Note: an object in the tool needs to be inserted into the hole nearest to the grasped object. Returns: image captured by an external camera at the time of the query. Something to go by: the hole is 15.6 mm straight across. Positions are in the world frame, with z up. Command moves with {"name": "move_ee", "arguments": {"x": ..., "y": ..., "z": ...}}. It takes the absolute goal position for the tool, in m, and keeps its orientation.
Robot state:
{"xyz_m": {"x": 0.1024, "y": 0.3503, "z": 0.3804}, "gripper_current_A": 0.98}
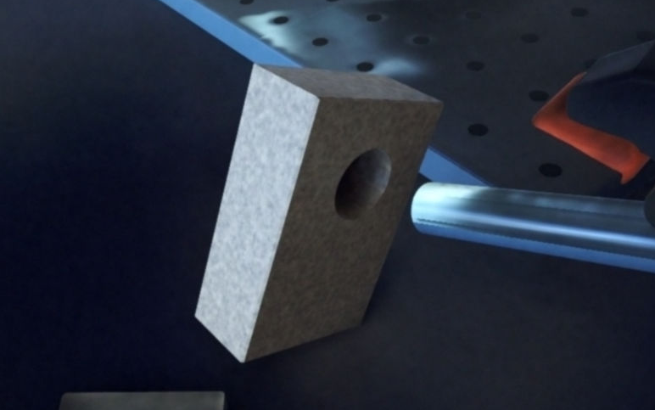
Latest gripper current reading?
0.98 A
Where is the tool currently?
{"x": 0.1024, "y": 0.3503, "z": 0.3804}
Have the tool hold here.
{"name": "move_ee", "arguments": {"x": 0.1024, "y": 0.3503, "z": 0.3804}}
